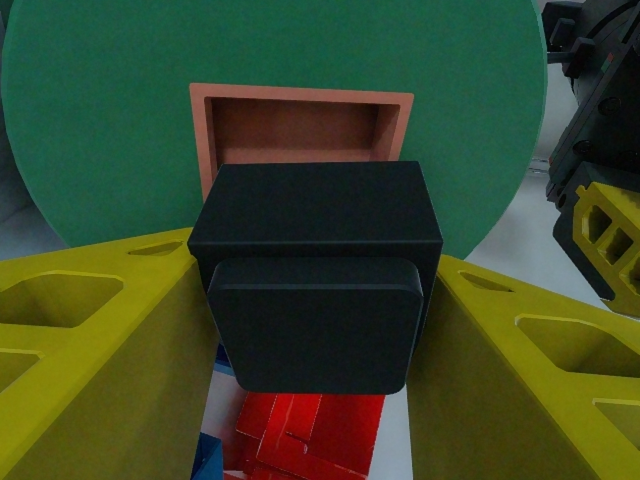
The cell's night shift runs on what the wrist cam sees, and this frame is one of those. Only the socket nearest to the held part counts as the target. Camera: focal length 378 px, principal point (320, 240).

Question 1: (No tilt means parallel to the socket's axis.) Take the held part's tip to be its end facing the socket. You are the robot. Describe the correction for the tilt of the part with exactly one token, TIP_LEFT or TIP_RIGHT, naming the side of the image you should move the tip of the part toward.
TIP_LEFT
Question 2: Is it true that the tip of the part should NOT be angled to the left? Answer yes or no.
no
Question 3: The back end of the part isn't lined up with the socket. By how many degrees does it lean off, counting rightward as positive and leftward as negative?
-10.5°
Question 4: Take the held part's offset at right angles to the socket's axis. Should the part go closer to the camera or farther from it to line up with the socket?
Closer
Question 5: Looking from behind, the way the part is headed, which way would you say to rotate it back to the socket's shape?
Clockwise.
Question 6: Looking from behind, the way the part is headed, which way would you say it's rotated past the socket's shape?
Counterclockwise.
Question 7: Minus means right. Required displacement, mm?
2.0 mm
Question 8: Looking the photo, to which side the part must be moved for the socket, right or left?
Left
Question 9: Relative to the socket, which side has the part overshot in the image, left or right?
Right
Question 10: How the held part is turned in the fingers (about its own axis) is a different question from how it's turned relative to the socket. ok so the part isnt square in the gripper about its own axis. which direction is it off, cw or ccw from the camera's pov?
ccw
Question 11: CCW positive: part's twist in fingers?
+6.8°
